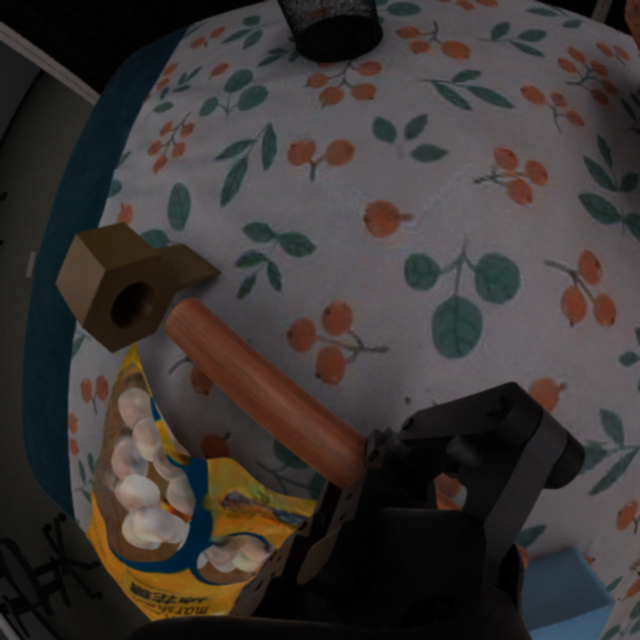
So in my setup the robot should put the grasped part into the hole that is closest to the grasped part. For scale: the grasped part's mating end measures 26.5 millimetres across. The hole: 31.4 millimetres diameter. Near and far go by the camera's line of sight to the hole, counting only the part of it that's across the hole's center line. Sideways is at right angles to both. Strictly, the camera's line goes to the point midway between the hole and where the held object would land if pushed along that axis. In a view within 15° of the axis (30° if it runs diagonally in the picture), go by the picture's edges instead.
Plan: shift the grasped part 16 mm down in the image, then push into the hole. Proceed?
Not yet. Tilt the grasped part's rear end 7 deg toward the camera, pivoting on its leading end. Then make that move, and slide it straight in.
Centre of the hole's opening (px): (133, 306)
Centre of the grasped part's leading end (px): (182, 316)
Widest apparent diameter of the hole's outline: 53 px
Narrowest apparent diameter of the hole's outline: 36 px
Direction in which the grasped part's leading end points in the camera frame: [-0.78, -0.61, 0.15]
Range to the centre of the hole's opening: 19.5 cm
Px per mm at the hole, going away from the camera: 1.1
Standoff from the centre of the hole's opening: 30 mm
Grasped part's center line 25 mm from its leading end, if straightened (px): (212, 343)
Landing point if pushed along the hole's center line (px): (153, 288)
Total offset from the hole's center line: 16 mm
